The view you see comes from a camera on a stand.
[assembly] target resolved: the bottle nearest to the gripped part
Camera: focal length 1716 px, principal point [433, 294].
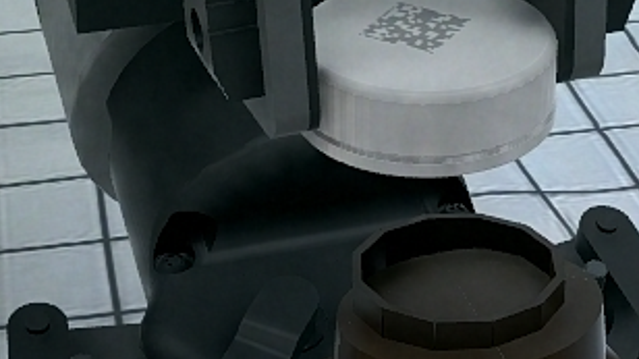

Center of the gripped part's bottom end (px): [425, 110]
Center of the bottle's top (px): [457, 264]
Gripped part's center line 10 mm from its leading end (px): [425, 49]
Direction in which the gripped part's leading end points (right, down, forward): [-0.01, 0.81, 0.58]
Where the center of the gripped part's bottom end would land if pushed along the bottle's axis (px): [425, 245]
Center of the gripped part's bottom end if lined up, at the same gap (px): [458, 126]
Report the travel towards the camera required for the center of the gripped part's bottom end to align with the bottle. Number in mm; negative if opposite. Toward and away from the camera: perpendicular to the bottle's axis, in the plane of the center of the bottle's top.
+5.7
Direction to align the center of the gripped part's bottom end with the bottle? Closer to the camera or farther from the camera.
Closer
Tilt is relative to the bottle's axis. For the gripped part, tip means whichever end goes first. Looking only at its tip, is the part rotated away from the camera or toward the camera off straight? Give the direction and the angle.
Away from the camera, 4°
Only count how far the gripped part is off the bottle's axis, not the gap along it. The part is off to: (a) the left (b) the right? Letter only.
a
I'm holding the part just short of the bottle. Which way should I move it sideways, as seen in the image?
Right.
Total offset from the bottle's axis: 7.4 mm
